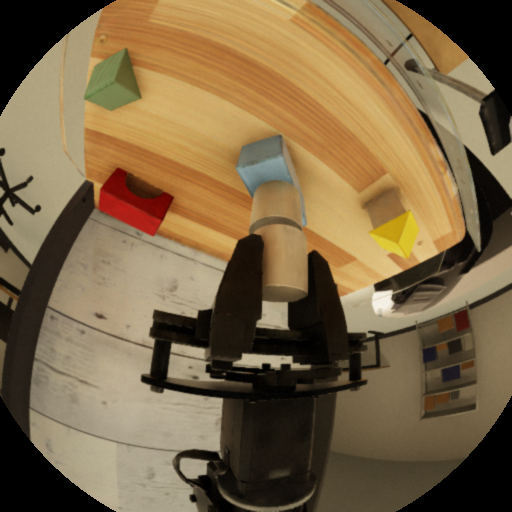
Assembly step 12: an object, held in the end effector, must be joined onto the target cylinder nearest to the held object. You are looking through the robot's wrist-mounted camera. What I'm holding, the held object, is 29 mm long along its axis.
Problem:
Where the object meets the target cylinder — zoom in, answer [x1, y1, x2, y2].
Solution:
[220, 180, 350, 310]
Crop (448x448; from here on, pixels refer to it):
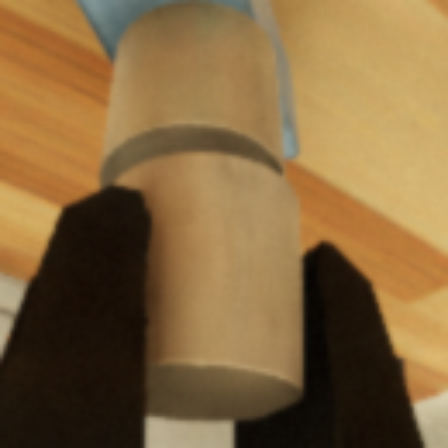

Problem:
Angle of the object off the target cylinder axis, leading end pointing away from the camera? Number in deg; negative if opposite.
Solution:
-6.0

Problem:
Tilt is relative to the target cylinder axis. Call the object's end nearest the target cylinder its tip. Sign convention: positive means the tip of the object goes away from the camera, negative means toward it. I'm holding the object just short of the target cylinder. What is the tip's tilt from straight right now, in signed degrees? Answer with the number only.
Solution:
-6.0

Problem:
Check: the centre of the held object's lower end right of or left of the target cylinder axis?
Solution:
Right

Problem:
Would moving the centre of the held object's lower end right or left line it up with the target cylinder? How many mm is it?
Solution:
1.8 mm left

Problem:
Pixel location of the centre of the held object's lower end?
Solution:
(203, 205)

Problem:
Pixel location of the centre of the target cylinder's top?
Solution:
(192, 189)

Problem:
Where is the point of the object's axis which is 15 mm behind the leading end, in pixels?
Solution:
(200, 298)

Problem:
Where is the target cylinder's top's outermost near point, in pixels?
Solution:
(193, 123)

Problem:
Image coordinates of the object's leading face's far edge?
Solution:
(201, 249)

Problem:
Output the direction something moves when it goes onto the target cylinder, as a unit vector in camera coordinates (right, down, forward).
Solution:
[0.08, -0.84, 0.53]

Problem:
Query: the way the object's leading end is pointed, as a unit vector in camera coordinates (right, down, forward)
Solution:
[0.08, -0.89, 0.44]

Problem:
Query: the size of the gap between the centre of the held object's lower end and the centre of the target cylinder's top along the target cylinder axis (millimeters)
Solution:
3.2

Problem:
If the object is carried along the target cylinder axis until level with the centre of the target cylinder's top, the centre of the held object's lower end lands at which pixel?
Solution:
(204, 188)

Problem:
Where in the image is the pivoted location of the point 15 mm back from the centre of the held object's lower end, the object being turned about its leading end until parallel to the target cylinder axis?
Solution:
(201, 292)
